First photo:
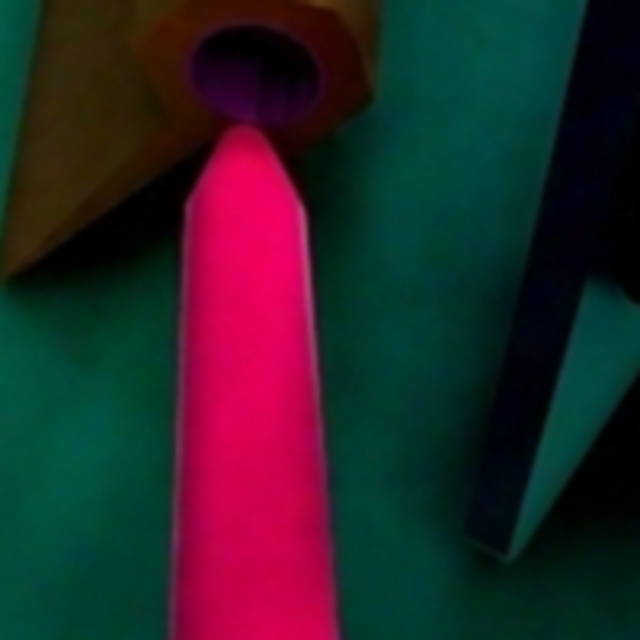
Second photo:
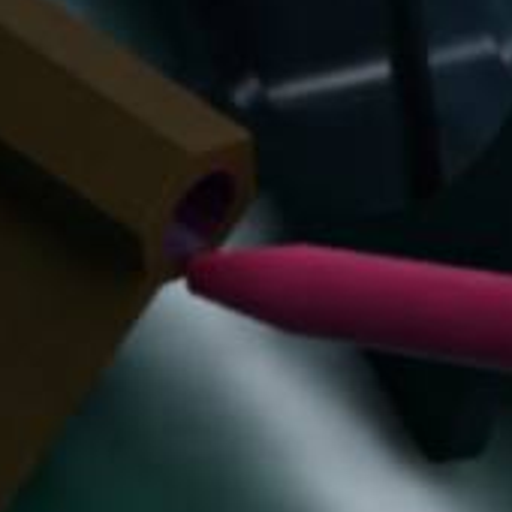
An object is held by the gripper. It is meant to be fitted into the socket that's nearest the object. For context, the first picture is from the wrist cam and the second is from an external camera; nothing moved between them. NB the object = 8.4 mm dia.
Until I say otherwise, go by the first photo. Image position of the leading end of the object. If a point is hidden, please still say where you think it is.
(243, 151)
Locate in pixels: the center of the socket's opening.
(255, 75)
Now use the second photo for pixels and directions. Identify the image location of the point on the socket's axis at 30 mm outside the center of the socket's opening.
(445, 381)
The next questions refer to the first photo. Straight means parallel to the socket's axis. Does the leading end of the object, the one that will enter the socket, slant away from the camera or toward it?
away
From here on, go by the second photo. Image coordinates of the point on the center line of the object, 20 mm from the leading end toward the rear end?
(373, 302)
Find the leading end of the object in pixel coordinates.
(198, 274)
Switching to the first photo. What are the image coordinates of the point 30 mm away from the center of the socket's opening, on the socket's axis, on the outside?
(217, 426)
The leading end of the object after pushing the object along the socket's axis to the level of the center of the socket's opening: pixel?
(245, 133)
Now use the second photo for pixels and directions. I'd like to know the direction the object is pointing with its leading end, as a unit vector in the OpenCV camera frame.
[-0.87, -0.12, 0.48]
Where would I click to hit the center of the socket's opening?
(200, 213)
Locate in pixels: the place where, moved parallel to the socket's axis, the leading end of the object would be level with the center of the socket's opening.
(184, 265)
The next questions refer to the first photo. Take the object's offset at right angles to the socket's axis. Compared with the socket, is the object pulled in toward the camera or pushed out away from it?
Pushed out
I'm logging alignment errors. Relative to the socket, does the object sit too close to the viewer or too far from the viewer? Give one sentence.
It sits too far from the viewer.
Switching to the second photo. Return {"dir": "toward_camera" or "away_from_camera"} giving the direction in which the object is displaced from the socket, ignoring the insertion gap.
{"dir": "away_from_camera"}
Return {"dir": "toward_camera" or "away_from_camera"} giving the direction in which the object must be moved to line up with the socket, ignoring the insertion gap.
{"dir": "toward_camera"}
